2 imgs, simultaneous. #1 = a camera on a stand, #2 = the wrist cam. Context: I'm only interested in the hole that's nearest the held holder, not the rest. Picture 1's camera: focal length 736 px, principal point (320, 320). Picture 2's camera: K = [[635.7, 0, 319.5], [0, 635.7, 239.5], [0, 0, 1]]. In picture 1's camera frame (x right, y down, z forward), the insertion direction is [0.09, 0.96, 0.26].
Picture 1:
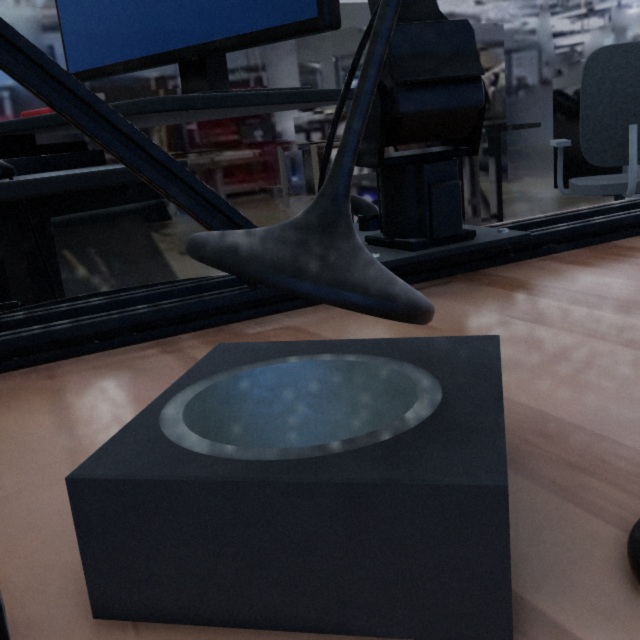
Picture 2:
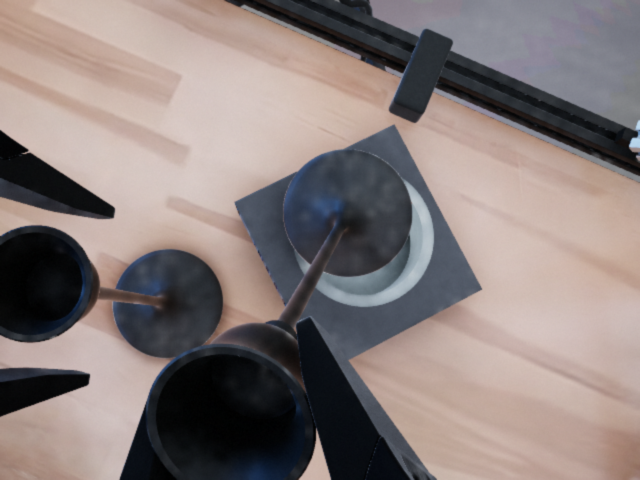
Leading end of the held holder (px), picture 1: (308, 287)
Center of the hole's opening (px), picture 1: (300, 397)
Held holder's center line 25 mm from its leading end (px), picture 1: (334, 197)
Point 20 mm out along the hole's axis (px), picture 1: (293, 334)
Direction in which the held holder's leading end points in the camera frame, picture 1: [-0.28, 0.95, 0.12]
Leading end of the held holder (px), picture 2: (347, 213)
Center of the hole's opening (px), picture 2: (363, 235)
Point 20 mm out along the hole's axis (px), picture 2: (368, 230)
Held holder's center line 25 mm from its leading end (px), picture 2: (342, 222)
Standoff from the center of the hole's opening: 37 mm
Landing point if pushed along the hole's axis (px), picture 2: (340, 223)
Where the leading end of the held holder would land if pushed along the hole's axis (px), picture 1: (321, 413)
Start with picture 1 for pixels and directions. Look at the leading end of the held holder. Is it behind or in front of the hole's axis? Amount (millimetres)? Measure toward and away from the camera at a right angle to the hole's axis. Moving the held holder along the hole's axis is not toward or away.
14 mm in front
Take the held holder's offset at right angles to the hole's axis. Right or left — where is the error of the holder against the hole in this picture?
Right
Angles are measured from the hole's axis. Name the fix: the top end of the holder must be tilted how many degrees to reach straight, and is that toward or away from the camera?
6.9 degrees toward the camera
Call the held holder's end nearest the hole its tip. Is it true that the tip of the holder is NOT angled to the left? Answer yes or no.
no
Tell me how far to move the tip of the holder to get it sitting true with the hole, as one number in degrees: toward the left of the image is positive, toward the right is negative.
-22.0°
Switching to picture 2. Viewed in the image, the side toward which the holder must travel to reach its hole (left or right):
Right
